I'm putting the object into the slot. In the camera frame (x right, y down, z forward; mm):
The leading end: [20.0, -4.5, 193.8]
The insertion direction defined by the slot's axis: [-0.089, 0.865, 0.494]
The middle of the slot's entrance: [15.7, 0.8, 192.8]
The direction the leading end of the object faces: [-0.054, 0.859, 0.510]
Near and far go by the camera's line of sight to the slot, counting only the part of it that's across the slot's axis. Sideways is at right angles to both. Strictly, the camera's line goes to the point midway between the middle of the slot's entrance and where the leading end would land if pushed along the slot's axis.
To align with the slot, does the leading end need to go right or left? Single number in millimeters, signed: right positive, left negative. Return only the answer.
-3.4
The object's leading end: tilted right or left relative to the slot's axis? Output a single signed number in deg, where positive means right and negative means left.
2
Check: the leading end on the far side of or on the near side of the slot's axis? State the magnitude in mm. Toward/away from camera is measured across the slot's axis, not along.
Far side, 4.0 mm
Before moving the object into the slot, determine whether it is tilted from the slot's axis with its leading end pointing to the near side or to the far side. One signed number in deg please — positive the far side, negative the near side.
1
